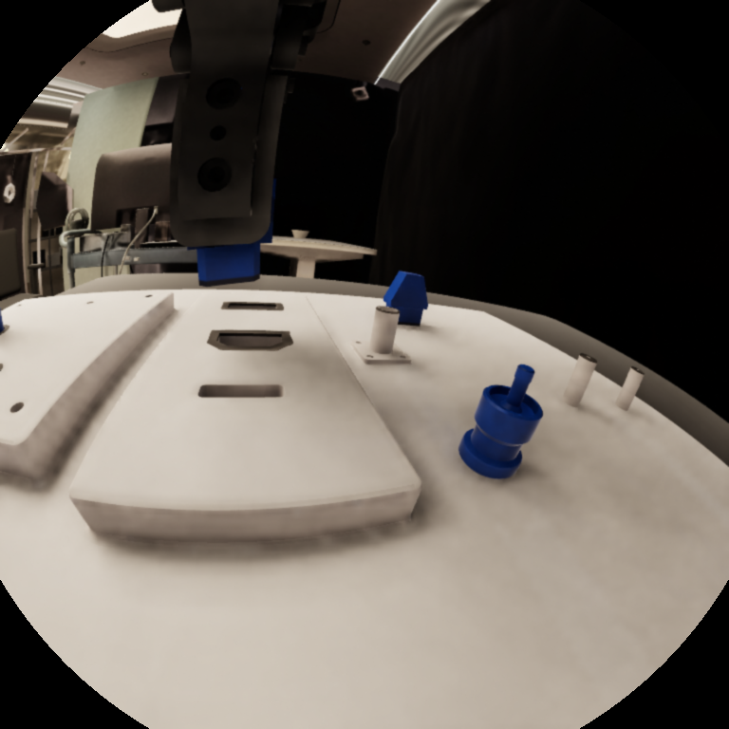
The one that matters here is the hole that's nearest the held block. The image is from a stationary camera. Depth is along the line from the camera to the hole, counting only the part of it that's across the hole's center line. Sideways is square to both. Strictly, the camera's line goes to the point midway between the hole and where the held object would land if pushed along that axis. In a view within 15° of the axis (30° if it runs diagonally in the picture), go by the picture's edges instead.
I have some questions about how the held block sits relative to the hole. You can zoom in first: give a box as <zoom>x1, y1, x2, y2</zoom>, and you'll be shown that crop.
<zoom>130, 220, 330, 420</zoom>
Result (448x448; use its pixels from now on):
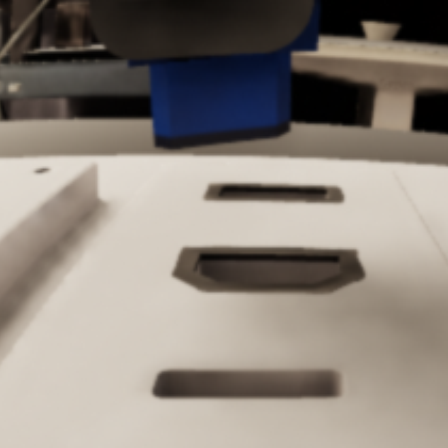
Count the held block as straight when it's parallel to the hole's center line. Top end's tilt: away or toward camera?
toward
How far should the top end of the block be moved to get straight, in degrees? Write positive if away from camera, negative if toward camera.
+8°
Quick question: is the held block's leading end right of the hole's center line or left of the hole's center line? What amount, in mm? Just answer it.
left, 6.0 mm
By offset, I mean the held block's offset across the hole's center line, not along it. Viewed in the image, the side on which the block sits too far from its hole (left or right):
Left
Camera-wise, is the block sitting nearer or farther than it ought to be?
farther
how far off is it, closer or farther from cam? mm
farther, 3.3 mm
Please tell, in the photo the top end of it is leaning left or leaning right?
left
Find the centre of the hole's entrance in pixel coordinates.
[266, 267]
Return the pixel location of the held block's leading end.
[221, 133]
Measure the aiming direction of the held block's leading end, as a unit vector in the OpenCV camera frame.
[-0.14, 0.83, 0.54]
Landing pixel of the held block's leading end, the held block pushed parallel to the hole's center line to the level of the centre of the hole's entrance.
[219, 258]
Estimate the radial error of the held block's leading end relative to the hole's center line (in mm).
6.8 mm
